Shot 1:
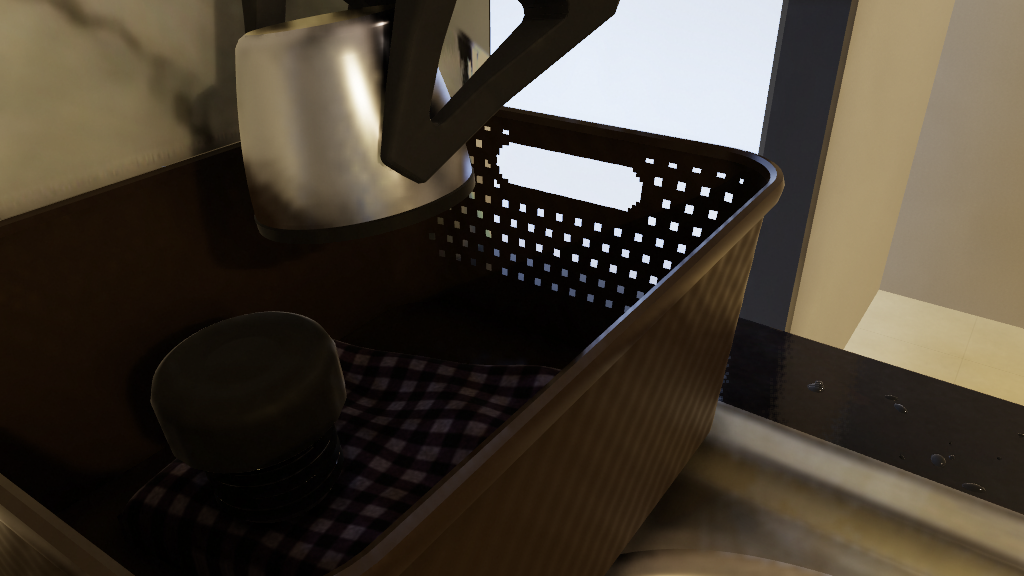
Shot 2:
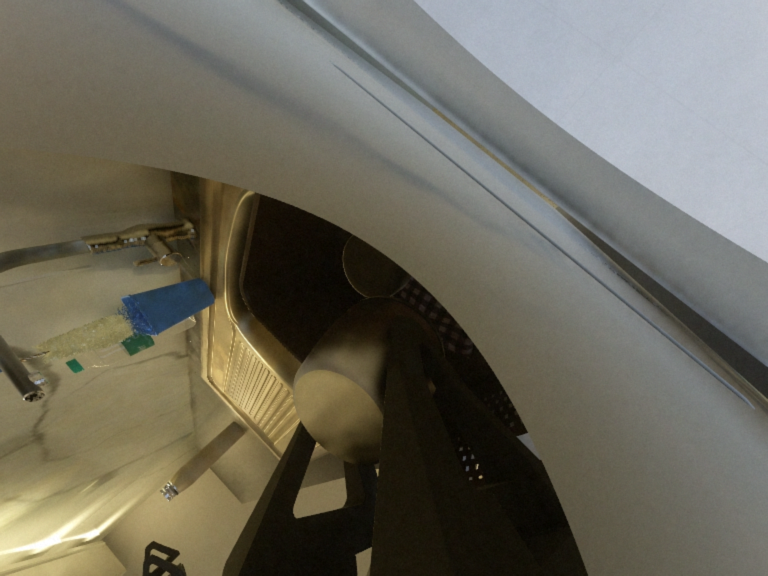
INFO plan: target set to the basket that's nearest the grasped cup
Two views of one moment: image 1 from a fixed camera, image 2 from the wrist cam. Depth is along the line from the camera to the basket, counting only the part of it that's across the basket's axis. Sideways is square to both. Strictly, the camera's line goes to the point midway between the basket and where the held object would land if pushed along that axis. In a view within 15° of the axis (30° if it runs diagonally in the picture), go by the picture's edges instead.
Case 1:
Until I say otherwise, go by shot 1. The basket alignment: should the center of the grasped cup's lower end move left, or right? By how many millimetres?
Left, 1.0 mm

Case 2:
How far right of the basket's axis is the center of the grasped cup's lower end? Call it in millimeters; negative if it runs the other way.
1.0

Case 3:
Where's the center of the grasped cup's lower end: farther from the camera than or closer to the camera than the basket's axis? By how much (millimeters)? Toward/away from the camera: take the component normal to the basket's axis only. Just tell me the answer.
Farther, 2.8 mm

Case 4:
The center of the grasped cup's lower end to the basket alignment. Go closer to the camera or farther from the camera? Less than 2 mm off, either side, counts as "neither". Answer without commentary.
Closer

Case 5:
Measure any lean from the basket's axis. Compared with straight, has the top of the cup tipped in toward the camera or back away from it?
It has tipped 6 degrees back away from the camera.

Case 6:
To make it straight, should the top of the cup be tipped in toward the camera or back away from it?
It should be tipped 6 degrees in toward the camera.

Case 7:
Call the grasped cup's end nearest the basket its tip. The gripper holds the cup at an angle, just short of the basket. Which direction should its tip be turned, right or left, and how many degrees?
Left, 8 degrees
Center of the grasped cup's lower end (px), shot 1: (368, 202)
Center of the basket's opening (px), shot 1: (367, 224)
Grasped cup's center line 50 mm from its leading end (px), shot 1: (326, 29)
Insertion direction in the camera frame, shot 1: [0.00, 0.87, 0.49]
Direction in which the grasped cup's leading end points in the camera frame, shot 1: [0.15, 0.90, 0.41]
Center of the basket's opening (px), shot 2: (388, 340)
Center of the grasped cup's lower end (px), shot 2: (388, 348)
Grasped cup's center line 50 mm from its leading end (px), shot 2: (341, 413)
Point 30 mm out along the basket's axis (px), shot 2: (362, 374)
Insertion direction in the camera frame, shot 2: [0.46, -0.41, 0.79]
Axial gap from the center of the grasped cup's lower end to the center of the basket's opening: 6.0 mm
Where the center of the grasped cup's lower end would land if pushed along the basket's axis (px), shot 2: (392, 341)
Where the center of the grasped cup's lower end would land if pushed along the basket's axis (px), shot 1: (370, 220)
